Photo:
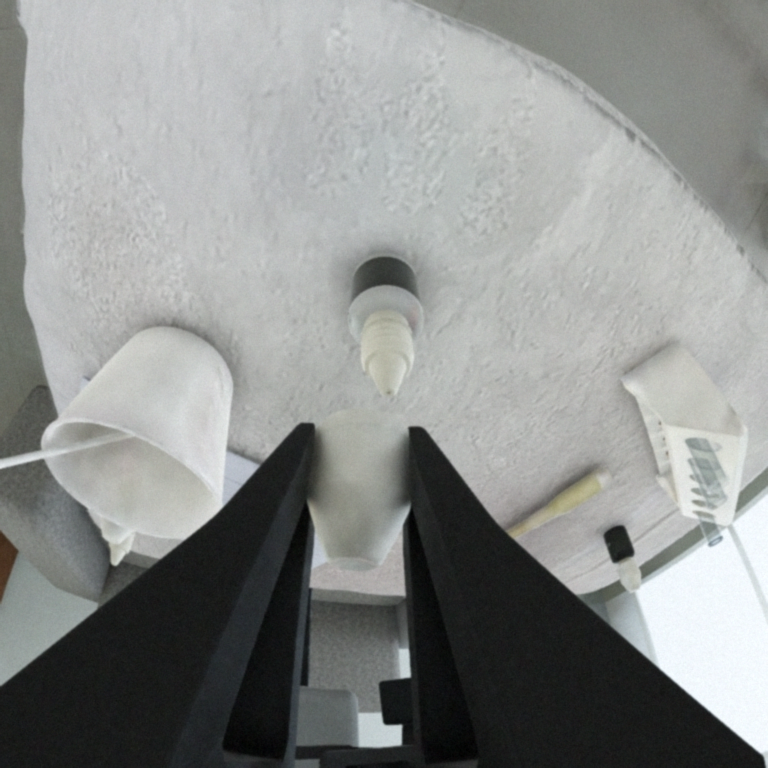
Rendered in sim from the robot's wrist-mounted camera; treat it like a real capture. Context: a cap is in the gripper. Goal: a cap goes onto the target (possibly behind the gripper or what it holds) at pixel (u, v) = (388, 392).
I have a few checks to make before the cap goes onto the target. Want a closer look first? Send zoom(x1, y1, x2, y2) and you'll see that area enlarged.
zoom(240, 330, 530, 620)
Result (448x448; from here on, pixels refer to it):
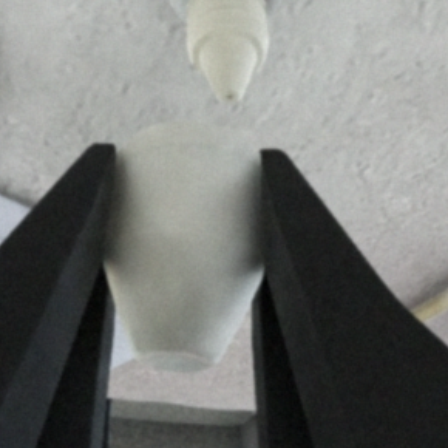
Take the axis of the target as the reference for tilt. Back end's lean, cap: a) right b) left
b
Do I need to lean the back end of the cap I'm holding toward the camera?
Yes.
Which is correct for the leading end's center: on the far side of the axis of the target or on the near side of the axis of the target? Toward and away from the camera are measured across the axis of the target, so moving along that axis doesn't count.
near side
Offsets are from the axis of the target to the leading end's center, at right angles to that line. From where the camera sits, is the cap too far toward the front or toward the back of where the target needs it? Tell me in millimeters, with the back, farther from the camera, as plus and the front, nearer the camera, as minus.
-2 mm
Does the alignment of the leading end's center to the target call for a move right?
yes
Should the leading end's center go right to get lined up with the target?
yes
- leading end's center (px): [190, 169]
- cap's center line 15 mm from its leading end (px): [182, 273]
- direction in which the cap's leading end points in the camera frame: [0.03, -0.71, 0.70]
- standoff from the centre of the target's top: 16 mm
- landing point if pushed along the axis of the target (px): [189, 88]
